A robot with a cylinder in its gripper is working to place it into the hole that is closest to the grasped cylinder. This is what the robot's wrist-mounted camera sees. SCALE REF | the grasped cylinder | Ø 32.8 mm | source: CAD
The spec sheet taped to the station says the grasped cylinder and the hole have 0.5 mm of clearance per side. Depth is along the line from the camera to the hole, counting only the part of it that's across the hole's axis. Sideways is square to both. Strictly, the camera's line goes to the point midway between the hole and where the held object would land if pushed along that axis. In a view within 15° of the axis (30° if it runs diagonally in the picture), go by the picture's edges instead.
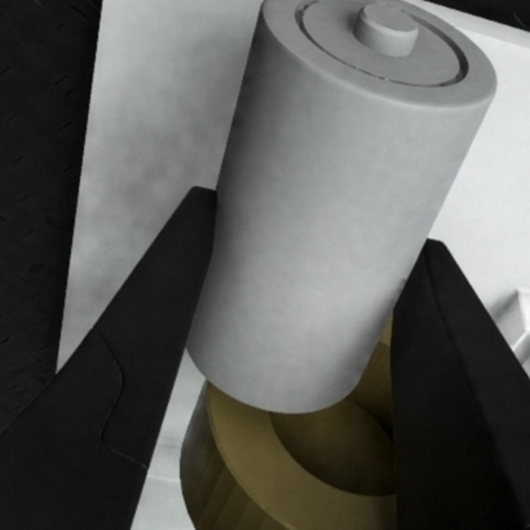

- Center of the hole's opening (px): (357, 408)
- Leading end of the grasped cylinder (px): (273, 344)
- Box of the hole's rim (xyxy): [266, 331, 444, 495]
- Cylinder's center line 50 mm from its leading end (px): (362, 94)
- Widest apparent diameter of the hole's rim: 190 px
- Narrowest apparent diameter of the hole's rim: 149 px
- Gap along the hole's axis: 4 mm
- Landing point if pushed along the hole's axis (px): (267, 357)
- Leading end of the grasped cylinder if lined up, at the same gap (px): (365, 396)
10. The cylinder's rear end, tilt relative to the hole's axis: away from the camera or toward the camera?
Away
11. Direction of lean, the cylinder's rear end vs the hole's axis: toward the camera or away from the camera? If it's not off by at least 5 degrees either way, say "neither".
Away
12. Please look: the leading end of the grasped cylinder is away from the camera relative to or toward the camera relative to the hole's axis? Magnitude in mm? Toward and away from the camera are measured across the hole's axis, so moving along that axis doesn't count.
0 mm
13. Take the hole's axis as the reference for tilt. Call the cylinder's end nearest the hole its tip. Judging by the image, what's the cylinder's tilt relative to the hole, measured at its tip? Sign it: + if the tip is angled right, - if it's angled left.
4°
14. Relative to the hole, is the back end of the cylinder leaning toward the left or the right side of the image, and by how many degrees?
Toward the left side, 4 degrees
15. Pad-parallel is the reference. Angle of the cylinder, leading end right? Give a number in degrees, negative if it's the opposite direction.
1
